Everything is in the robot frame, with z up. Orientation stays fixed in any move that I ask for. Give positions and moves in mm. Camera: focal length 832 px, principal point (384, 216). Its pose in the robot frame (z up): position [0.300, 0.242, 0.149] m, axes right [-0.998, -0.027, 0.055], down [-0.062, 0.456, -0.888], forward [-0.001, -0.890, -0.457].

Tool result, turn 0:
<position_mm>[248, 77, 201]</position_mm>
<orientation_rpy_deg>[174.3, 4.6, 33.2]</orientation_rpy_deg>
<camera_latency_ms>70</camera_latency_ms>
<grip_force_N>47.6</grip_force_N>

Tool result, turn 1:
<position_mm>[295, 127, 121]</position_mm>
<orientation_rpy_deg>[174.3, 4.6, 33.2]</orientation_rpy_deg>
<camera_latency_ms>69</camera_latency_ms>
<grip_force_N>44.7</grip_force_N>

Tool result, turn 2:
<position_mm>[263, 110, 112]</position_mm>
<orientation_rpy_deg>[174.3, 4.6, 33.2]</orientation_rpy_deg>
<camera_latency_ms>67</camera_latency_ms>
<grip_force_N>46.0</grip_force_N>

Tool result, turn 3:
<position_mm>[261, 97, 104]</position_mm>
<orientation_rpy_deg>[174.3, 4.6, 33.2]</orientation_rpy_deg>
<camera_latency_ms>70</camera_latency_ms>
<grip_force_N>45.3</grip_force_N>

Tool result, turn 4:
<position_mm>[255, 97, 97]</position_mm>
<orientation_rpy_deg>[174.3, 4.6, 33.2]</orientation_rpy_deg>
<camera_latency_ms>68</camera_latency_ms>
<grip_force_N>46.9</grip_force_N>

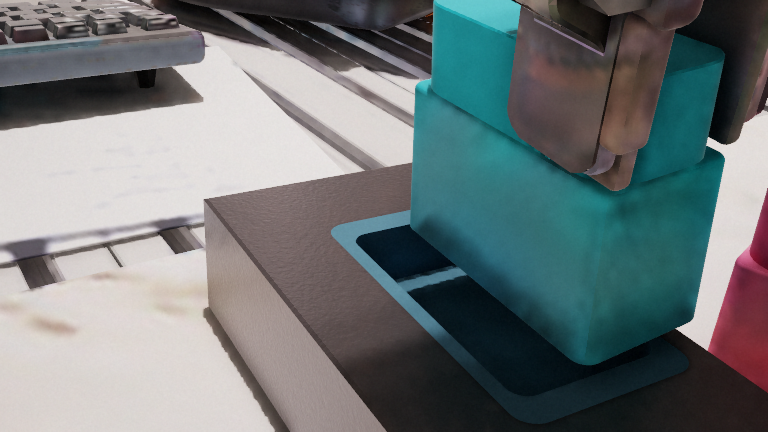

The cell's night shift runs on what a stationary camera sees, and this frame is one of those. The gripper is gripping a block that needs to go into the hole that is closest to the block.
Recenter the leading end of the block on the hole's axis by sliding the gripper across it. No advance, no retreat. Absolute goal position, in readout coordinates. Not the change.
[266, 101, 97]
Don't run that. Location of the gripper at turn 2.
[263, 110, 112]
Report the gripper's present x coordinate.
255
